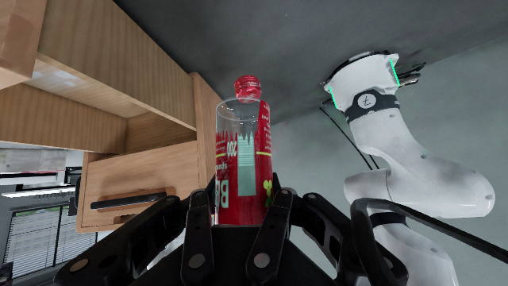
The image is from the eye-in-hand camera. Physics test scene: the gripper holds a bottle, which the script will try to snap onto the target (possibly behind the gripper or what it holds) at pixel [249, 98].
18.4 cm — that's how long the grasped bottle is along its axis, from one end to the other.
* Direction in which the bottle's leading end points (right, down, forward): [-0.03, -0.97, 0.23]
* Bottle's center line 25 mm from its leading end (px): (243, 130)
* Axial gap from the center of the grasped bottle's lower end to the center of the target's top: 11 mm
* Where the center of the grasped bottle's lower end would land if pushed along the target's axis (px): (241, 97)
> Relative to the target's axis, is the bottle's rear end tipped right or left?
Left
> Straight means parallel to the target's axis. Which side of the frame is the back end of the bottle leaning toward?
Left
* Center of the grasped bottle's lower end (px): (242, 107)
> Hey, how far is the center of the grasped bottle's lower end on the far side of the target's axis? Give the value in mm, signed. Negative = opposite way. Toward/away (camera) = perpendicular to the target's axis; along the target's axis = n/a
-4
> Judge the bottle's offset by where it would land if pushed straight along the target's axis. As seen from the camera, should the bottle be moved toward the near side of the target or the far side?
far
